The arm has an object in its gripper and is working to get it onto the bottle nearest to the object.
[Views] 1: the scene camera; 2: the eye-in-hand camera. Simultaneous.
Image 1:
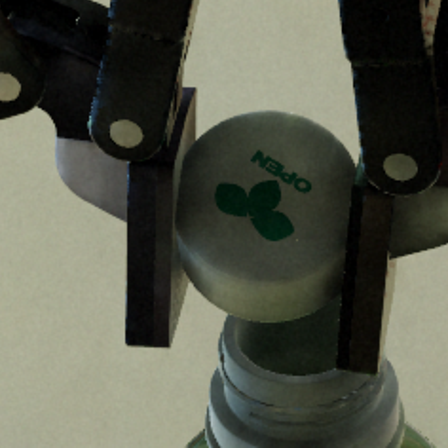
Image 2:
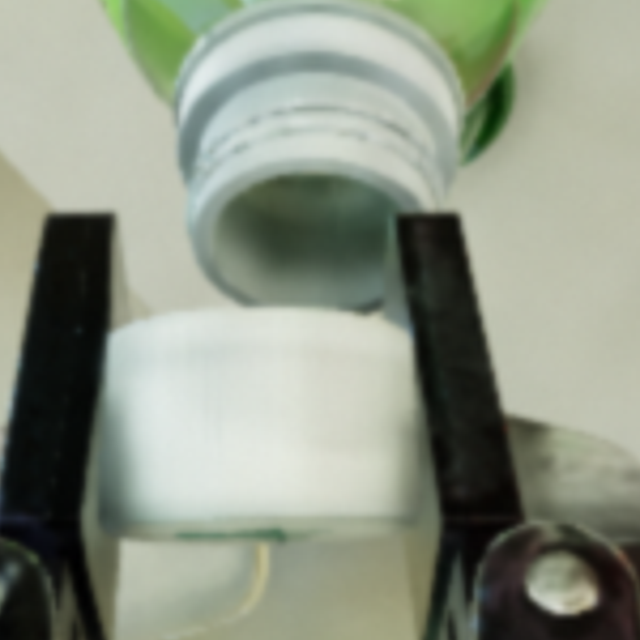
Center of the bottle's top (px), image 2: (313, 247)
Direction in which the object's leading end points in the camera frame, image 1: [0.06, 0.40, 0.91]
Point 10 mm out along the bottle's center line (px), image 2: (311, 323)
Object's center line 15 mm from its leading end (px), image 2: (260, 508)
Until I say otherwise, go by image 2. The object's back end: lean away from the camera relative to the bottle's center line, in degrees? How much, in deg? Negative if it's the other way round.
25
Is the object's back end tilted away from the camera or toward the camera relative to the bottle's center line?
Away
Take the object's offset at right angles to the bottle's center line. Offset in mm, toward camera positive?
3.7 mm
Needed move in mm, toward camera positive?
-3.7 mm
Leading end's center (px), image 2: (258, 345)
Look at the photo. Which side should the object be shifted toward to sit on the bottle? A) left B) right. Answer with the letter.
B
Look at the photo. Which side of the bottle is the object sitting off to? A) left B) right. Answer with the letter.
A
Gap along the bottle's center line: 1.59 cm
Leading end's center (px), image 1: (271, 237)
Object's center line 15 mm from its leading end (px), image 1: (266, 199)
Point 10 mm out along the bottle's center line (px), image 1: (298, 283)
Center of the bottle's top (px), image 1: (301, 329)
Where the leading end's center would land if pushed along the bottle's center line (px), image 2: (267, 220)
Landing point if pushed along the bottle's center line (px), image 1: (275, 310)
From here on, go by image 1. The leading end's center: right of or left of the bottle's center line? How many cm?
Left, 0.40 cm
